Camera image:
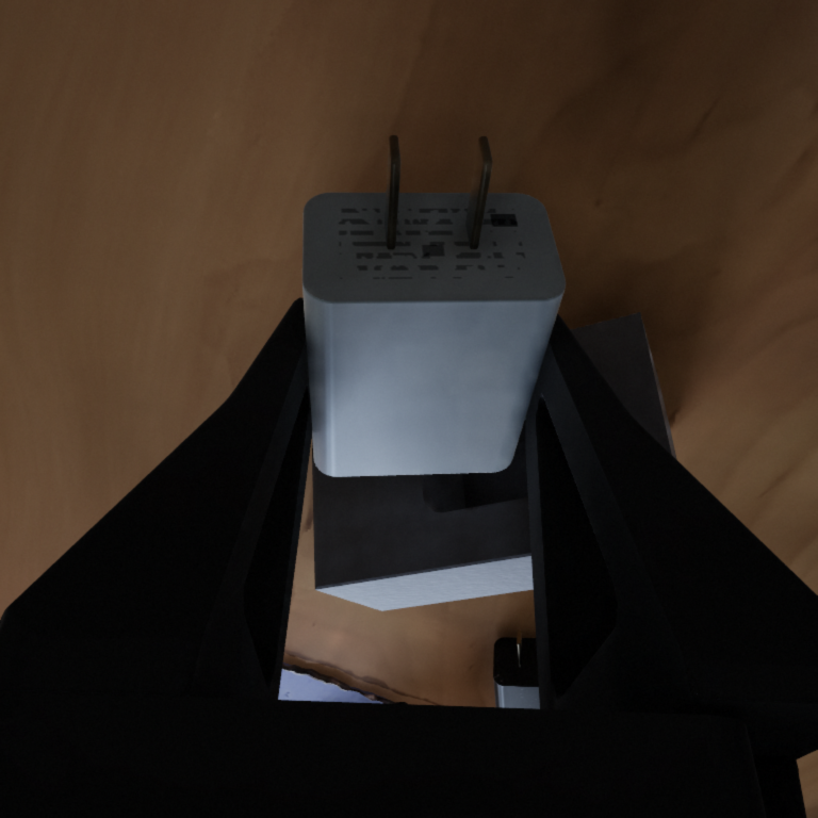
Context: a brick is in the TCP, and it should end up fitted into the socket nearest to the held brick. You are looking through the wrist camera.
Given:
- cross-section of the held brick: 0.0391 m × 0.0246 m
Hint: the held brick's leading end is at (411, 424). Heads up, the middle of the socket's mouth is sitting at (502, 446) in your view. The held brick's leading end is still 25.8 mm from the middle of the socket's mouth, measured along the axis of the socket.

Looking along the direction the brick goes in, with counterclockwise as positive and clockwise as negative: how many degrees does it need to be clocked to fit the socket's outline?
-2°

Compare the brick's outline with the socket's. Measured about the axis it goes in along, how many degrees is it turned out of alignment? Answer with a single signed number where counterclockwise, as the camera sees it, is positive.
+2 degrees

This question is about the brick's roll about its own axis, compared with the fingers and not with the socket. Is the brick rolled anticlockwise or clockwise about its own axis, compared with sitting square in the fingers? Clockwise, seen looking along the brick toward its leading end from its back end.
Anticlockwise

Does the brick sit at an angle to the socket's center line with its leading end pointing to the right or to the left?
Left

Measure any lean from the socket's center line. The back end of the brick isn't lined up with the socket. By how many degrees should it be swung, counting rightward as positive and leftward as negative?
-25°

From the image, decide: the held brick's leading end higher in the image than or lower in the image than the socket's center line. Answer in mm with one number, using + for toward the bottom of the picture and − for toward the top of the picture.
+2.3

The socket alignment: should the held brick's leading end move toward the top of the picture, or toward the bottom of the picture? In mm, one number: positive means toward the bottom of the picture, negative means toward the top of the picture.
-2.3

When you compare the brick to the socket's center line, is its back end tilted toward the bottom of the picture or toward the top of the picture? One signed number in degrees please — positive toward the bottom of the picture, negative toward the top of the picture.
-15

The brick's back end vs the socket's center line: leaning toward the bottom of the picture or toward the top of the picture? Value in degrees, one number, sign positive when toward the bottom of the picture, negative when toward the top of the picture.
-15

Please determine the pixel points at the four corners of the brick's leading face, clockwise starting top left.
(313, 379), (498, 376), (515, 473), (313, 479)

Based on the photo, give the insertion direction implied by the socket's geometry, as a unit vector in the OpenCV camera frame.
[0.38, 0.35, 0.86]

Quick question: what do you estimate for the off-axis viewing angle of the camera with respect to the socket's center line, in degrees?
24°

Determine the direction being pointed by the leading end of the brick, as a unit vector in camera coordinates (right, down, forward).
[-0.06, 0.60, 0.80]

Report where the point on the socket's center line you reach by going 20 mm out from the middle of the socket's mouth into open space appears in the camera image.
(475, 416)

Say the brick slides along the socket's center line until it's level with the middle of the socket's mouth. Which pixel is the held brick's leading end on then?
(453, 462)

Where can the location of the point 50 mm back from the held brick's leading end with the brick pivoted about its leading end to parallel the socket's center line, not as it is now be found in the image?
(283, 311)
